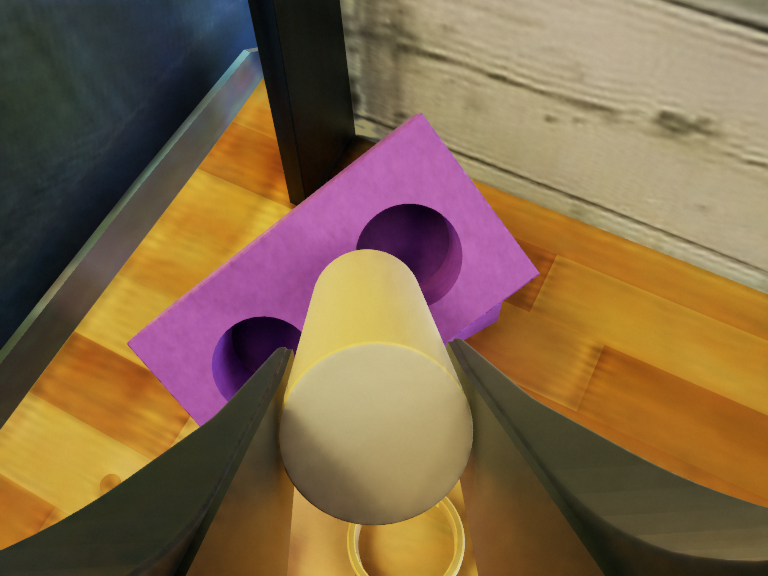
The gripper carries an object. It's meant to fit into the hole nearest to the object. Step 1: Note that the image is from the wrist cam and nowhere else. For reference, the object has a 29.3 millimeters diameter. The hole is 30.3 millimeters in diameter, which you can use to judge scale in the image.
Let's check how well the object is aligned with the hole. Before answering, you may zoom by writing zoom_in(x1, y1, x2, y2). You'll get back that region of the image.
zoom_in(160, 60, 530, 430)
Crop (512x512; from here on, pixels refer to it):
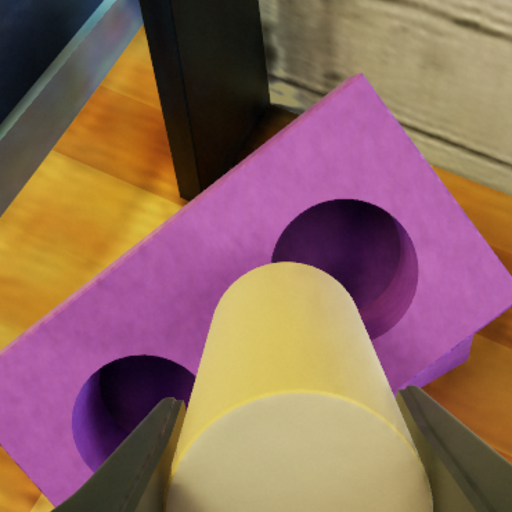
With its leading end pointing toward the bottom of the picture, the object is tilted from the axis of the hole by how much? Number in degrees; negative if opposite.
0
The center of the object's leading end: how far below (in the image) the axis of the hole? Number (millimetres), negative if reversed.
10.2
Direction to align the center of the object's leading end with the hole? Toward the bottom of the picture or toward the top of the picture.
up
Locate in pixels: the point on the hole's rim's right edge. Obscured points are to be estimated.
[418, 273]
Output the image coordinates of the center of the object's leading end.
[286, 336]
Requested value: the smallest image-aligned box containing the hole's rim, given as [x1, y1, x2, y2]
[270, 199, 418, 345]
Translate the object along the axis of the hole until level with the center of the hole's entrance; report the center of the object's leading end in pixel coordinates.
[286, 322]
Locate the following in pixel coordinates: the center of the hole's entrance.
[344, 273]
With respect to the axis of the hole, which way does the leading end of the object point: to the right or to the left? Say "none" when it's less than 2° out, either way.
none
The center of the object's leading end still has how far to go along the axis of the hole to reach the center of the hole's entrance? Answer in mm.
Unclear from nearly end-on: about 0 to 17 mm. A side view would settle it.
